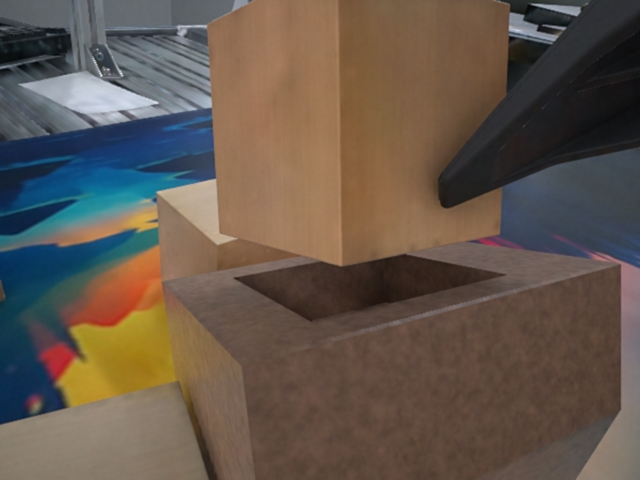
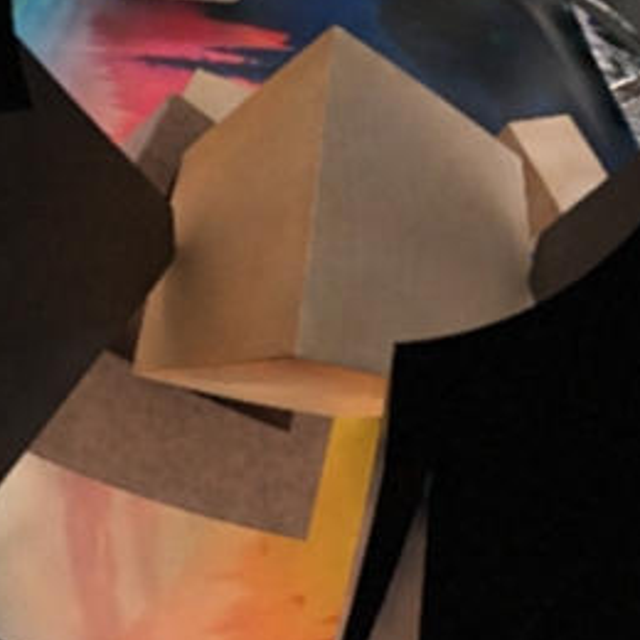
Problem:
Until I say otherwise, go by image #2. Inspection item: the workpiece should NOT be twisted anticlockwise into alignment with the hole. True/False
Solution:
True
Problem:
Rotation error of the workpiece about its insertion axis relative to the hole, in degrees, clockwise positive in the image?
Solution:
-10.0
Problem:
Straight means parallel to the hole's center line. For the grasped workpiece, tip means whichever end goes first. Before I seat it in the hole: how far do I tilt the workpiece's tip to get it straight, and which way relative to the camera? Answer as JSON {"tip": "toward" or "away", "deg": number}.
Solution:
{"tip": "toward", "deg": 4.3}
